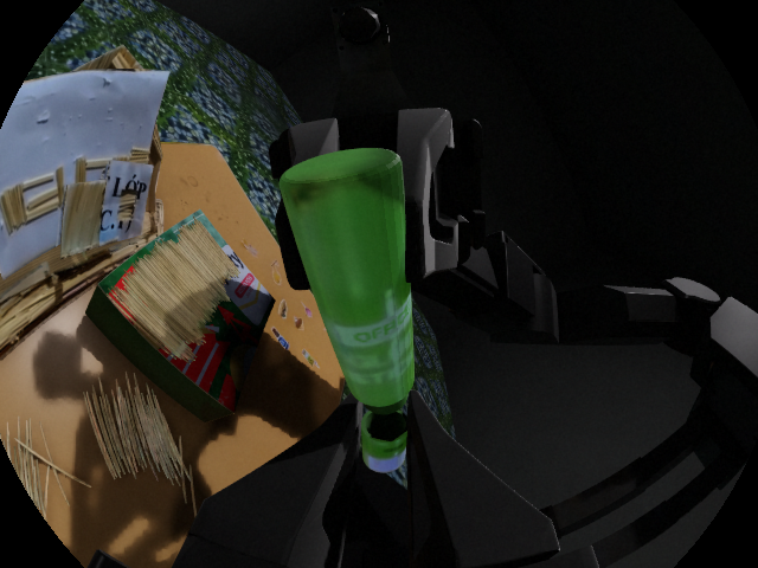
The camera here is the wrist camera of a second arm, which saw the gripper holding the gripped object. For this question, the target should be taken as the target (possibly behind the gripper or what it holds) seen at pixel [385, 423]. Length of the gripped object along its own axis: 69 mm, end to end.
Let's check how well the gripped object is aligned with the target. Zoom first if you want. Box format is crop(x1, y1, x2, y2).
crop(200, 188, 580, 568)
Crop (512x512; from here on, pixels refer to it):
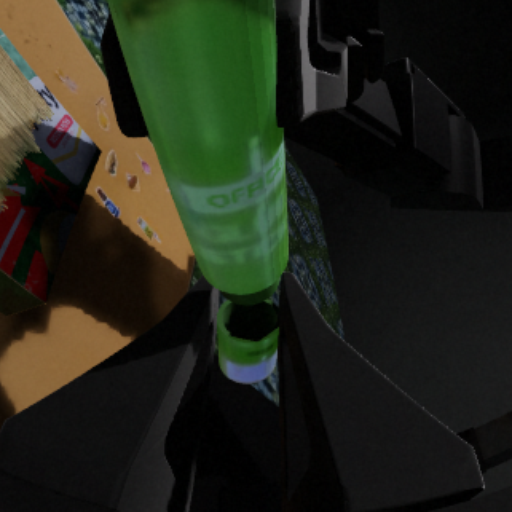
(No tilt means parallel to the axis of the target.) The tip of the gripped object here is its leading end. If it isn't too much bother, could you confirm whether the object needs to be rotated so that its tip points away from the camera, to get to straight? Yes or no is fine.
No
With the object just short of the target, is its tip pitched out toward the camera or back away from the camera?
Back away from the camera
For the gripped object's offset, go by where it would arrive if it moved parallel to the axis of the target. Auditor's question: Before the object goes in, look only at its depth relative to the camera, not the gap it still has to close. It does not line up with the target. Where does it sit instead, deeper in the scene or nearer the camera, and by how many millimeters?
Nearer the camera, 9 mm
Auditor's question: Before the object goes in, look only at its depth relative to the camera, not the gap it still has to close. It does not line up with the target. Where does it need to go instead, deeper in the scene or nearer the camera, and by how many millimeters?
Deeper in the scene, 9 mm
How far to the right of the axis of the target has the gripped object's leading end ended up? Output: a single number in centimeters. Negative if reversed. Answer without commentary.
-0.1
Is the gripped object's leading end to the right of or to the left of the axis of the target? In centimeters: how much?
Left, 0.1 cm
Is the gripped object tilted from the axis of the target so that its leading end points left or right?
Right
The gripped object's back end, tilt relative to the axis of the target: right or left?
Left
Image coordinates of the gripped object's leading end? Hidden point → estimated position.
[248, 276]
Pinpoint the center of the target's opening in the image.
[249, 317]
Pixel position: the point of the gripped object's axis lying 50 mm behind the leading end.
[211, 98]
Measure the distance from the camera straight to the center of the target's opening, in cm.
11.4 cm
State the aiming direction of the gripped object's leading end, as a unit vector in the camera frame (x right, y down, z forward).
[0.11, 0.76, 0.64]
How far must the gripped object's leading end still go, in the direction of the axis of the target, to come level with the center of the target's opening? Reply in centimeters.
2.6 cm
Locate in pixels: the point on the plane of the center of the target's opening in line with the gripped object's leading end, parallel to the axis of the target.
[246, 340]
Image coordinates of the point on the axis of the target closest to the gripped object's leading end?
[251, 252]
